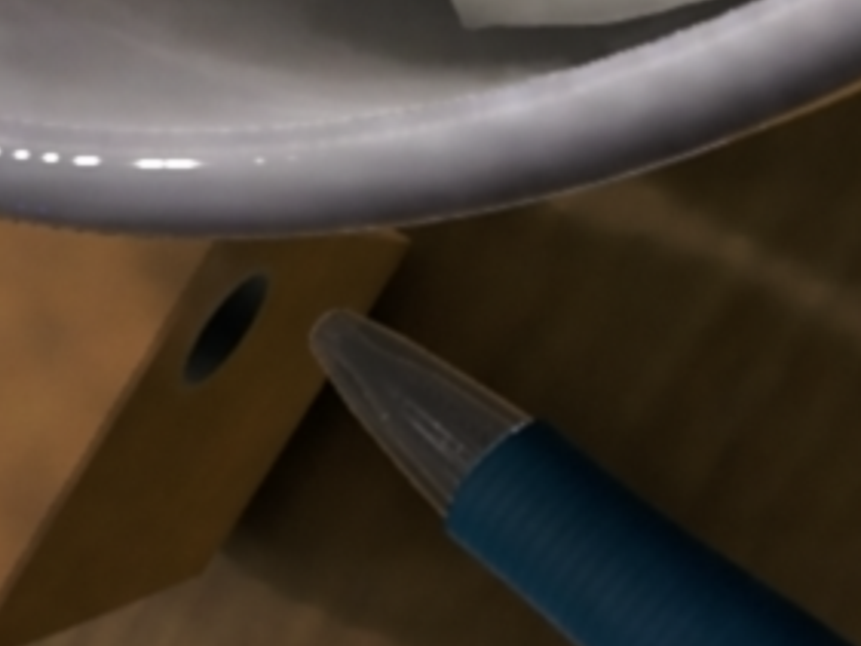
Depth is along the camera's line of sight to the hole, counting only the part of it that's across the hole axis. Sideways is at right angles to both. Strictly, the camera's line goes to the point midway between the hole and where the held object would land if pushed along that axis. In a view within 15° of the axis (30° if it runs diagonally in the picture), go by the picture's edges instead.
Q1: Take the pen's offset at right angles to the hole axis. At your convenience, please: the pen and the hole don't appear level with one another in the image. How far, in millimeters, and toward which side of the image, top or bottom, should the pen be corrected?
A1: Toward the bottom, 4.3 mm
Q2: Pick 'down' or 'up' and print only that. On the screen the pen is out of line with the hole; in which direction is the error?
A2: up
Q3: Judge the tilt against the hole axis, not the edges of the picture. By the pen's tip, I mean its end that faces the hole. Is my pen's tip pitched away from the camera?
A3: Yes.
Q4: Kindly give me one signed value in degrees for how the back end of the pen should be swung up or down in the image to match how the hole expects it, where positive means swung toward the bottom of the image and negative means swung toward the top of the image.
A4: -8°
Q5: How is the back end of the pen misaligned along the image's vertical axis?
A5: Tilted down
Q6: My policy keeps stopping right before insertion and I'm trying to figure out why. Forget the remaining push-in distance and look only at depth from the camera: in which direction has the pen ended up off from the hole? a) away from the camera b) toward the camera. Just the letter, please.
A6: a
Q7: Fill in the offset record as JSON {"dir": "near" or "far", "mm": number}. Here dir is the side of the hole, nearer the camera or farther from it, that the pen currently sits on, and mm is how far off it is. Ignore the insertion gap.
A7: {"dir": "far", "mm": 1.9}
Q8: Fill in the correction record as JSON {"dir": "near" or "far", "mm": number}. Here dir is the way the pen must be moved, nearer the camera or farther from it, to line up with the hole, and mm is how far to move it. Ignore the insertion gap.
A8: {"dir": "near", "mm": 1.9}
